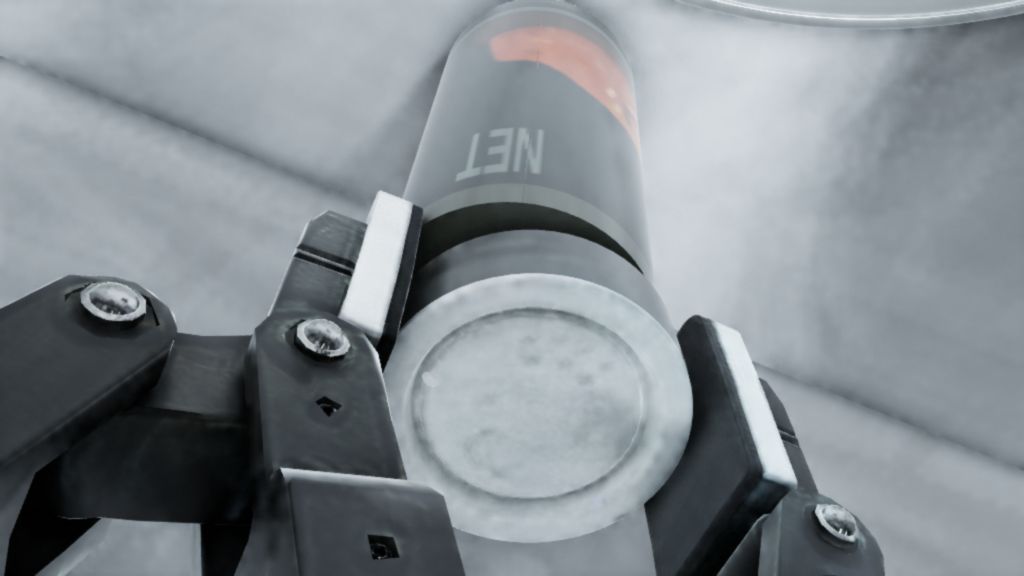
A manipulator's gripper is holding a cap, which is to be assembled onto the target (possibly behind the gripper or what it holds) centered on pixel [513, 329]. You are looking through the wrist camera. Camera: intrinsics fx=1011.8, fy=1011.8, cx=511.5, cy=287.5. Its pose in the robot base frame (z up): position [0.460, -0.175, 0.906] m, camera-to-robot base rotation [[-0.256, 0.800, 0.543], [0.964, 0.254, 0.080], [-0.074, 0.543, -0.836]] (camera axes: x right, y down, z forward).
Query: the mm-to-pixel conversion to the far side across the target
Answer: 5.8

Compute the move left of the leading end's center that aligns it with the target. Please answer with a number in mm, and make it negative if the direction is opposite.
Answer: 3

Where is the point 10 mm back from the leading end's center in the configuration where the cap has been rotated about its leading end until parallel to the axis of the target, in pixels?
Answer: [523, 412]

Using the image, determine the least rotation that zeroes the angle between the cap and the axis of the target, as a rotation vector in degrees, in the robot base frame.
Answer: [4, 6, 0]

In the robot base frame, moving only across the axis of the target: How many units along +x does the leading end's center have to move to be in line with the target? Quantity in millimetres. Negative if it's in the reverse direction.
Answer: -1

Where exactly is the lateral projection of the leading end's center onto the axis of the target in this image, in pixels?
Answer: [509, 354]

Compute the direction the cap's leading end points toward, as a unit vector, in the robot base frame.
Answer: [0.10, -0.06, -0.99]

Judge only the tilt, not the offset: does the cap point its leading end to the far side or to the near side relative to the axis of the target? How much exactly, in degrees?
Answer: far side, 5°

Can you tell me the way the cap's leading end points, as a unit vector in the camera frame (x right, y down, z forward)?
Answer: [-0.01, -0.48, 0.88]

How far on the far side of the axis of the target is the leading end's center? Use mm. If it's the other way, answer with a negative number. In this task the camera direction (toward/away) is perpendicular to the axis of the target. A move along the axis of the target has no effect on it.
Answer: 1

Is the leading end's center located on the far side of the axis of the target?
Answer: yes

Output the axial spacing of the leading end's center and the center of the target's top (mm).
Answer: 6 mm

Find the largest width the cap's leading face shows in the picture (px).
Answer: 298 px

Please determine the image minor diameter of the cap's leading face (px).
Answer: 251 px

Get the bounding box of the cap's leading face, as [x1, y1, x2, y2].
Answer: [378, 229, 676, 482]

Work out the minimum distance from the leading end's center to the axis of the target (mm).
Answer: 3 mm
